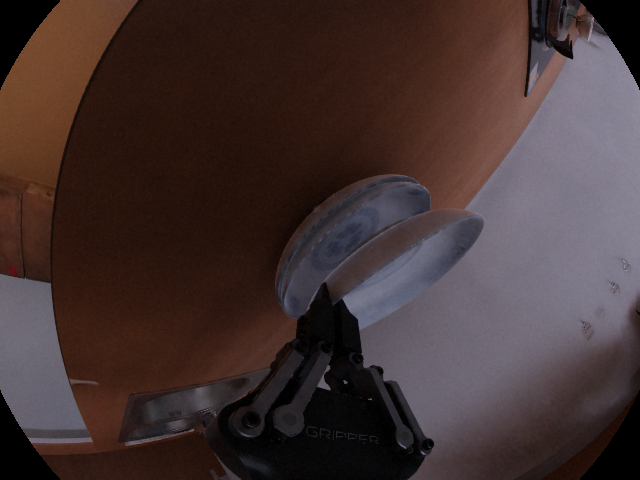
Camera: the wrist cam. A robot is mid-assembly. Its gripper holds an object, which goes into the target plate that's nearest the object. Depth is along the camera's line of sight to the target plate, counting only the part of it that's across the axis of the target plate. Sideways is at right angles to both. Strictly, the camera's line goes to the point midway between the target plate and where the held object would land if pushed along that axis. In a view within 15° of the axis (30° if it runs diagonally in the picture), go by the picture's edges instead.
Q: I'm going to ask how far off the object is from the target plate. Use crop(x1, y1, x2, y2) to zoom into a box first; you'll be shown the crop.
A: crop(230, 100, 510, 380)
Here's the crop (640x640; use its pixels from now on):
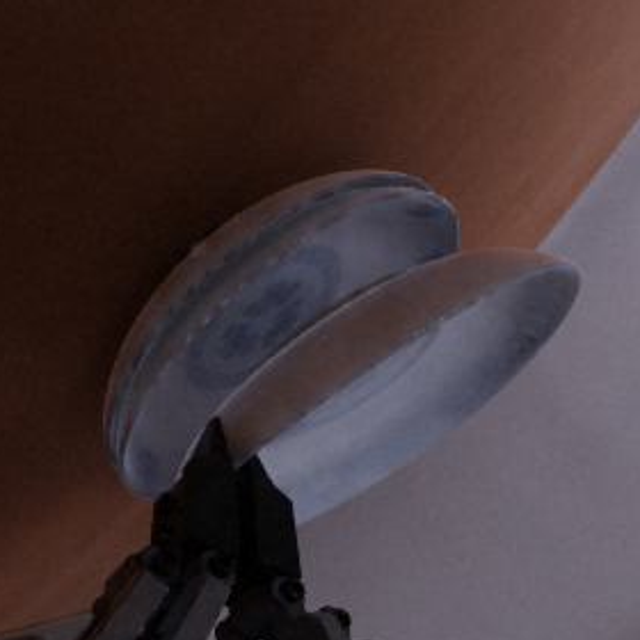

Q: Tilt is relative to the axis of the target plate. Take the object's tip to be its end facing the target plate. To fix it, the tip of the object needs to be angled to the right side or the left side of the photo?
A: It needs to be angled to the left side.

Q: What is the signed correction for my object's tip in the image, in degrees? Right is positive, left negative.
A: -8°

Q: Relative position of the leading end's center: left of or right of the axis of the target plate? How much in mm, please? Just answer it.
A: right, 14 mm

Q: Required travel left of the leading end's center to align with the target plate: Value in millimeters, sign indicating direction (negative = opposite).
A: 14

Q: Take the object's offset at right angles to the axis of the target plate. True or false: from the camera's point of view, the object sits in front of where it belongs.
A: True
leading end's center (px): (344, 364)
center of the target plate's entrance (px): (310, 371)
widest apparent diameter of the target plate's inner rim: 419 px
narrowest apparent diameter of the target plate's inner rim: 156 px
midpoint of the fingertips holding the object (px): (224, 419)
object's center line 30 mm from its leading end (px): (381, 419)
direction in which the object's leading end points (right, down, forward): [-0.43, -0.75, 0.51]
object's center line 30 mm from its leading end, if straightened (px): (388, 414)
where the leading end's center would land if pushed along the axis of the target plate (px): (325, 343)
